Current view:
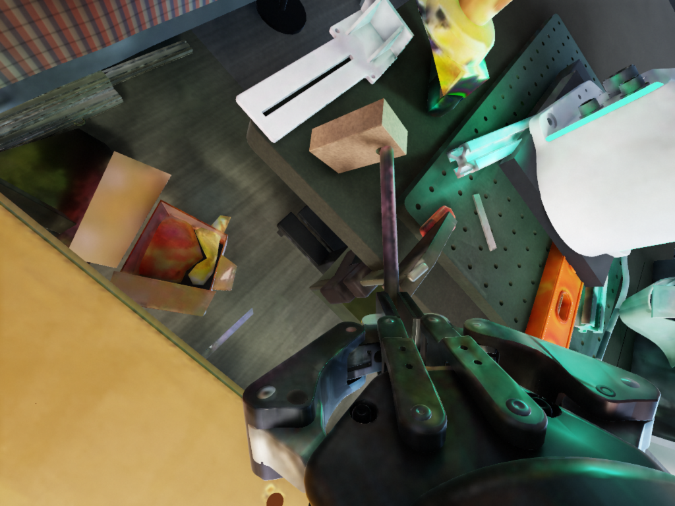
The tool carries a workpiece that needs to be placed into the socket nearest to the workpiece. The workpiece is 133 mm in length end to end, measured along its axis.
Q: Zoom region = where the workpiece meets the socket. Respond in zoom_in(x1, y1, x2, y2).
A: zoom_in(320, 100, 420, 200)
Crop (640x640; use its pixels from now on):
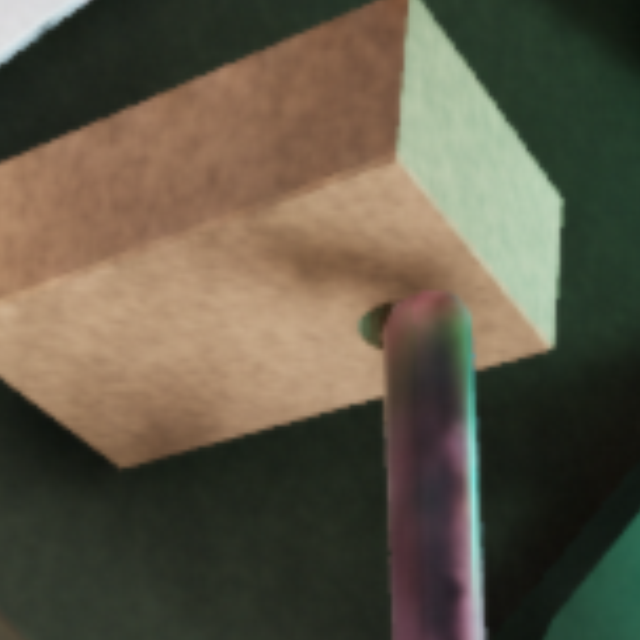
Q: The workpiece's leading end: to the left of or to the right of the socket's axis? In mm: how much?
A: 2.0 mm right
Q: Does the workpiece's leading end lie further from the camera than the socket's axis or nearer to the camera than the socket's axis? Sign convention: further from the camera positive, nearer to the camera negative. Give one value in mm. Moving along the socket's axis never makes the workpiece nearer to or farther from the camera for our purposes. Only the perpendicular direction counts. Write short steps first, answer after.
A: Leading end at (427,306), socket at (406,327)
Gap along the axis ≈ 3.3 mm
Pushed straight in, it lands at (429,278)
Its miss has a component of 49.2 px nearer to the camera
Scale that way ≈ 5.52 px/mm
Offset = 49.2 / 5.52 = 8.9 mm
=> -8.9
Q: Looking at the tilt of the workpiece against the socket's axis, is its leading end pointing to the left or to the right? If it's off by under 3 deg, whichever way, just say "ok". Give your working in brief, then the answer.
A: Leading end at (427,306)
30 mm back along its center line: (437,582)
If it were straight, that would be at (407,572)
The difference has a component of 30.6 px to the right
At about 9.98 px/mm, that's 30.6 / 9.98 = 3.1 mm
Its rear end leans asin(3.1 / 30) = 6° that way, so its leading end points to the left
=> left
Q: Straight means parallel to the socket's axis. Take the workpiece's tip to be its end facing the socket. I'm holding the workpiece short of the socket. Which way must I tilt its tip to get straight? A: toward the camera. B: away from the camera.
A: B
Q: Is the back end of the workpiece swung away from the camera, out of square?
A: Yes
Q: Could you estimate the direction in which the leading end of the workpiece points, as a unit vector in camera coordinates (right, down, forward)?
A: [-0.01, -0.99, 0.13]
